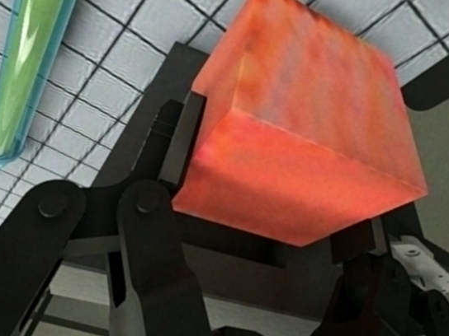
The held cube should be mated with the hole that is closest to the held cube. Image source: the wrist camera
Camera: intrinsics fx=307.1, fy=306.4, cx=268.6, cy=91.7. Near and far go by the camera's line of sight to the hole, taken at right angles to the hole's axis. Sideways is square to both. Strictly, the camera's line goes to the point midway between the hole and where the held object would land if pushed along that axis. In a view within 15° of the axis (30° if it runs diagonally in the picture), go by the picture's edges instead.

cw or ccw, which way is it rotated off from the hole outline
ccw

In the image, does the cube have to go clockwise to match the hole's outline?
Yes.

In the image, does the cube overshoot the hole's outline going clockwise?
No.

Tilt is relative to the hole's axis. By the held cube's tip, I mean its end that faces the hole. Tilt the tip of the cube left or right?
Right

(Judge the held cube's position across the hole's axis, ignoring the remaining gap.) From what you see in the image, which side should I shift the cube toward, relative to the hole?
The left

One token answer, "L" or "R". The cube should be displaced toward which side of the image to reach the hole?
L

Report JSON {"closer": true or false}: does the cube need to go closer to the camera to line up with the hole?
{"closer": true}

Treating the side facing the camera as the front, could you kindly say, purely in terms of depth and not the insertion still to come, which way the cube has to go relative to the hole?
Toward the front

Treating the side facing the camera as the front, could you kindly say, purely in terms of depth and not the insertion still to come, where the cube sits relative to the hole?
Behind it
